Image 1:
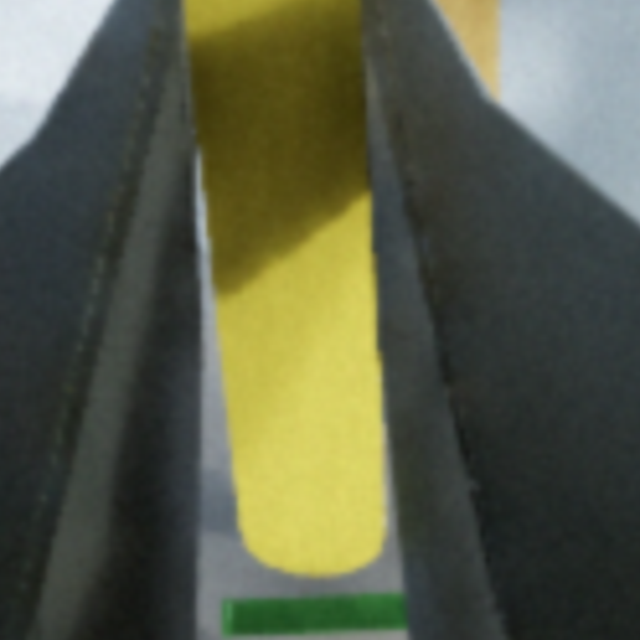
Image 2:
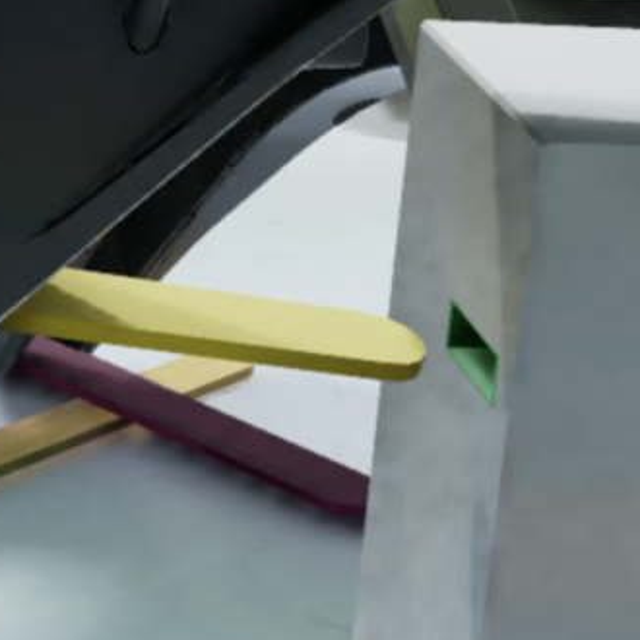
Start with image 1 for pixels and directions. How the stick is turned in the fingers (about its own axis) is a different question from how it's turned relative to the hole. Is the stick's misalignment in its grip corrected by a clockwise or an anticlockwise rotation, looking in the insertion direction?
Anticlockwise
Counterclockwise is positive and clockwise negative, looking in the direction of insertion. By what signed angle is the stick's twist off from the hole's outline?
-4°
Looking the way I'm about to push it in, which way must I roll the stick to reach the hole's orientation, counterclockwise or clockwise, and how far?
Counterclockwise, 4°.
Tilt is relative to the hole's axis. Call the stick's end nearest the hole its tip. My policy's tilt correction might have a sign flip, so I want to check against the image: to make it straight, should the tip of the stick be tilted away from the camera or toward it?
The tip should be tilted toward the camera.
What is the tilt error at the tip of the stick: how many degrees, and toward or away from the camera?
8° away from the camera
